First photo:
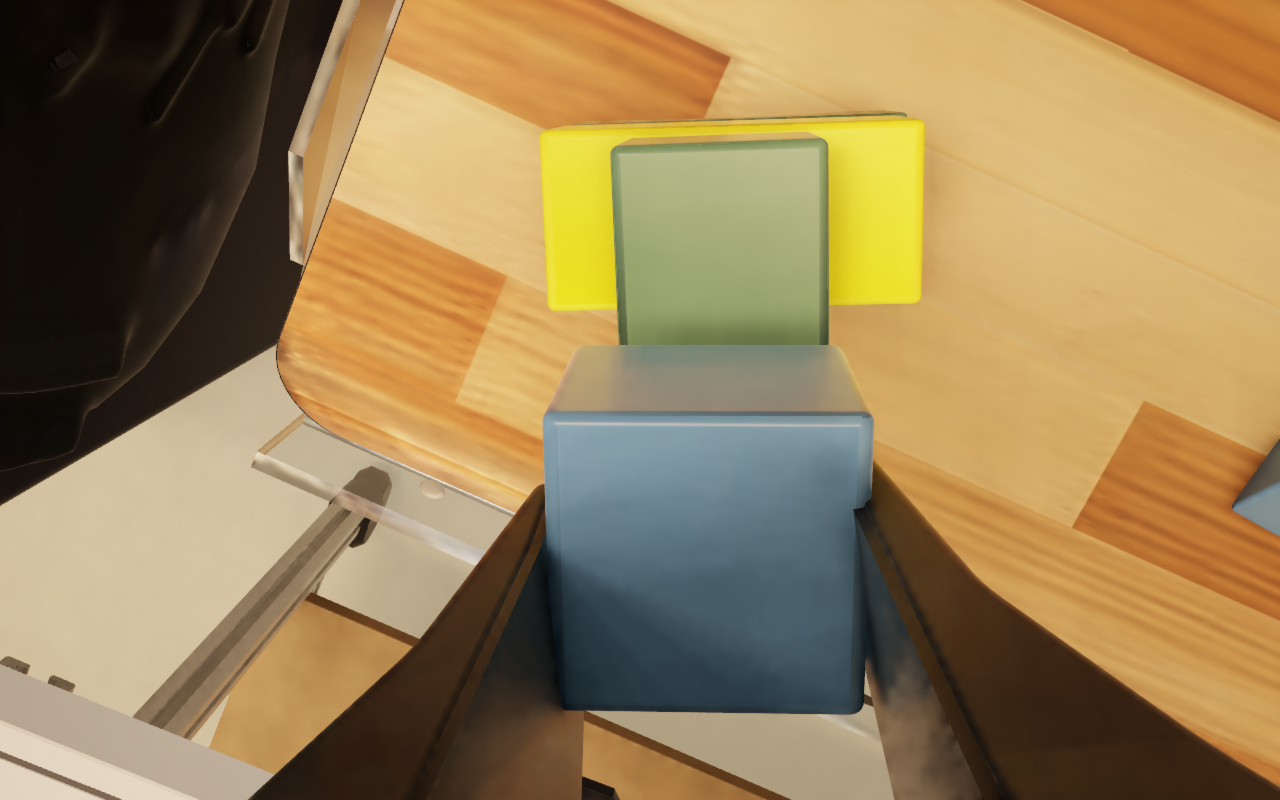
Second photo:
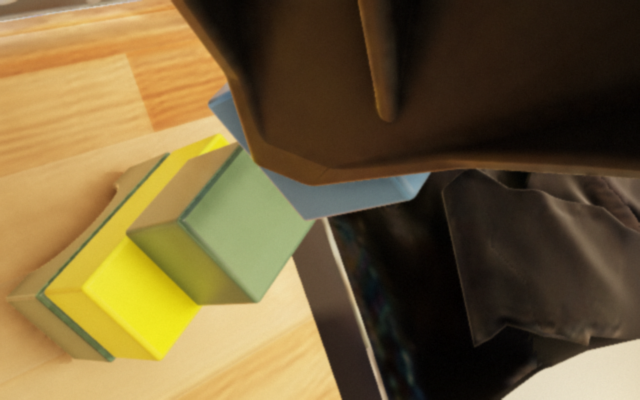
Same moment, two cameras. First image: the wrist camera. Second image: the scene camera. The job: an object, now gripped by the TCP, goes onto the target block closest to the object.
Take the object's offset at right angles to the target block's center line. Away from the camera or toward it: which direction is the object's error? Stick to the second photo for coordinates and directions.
Toward the camera.

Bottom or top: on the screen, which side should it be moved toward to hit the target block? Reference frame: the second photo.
bottom

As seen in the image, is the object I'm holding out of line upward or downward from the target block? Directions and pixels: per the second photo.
upward

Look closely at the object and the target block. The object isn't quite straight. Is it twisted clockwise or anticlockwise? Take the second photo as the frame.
clockwise

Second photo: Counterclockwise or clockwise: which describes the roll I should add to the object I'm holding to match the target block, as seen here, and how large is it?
Counterclockwise, 1.6°.

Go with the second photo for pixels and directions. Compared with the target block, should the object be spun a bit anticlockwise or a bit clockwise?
anticlockwise
